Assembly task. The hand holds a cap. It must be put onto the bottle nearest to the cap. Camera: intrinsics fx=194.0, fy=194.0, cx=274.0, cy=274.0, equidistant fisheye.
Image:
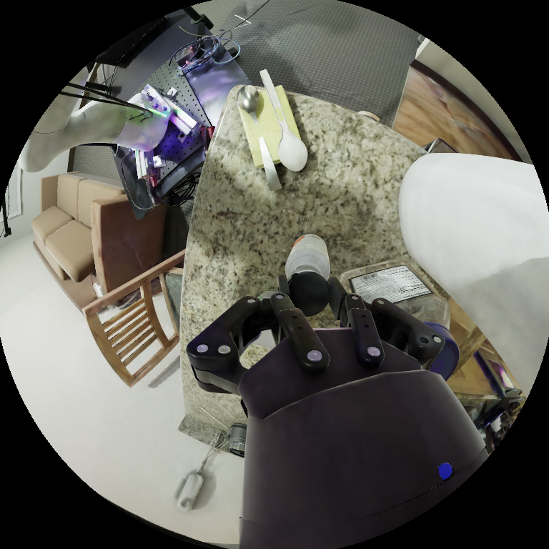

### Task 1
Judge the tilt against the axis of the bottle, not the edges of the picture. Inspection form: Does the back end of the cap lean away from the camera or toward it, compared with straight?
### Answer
The back end leans 16° toward the camera.
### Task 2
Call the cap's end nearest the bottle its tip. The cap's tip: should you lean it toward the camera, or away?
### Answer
toward
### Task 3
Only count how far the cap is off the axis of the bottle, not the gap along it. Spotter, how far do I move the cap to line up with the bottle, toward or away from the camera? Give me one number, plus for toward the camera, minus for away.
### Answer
+2.8 mm
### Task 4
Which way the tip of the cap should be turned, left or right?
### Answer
It should be turned to the right.
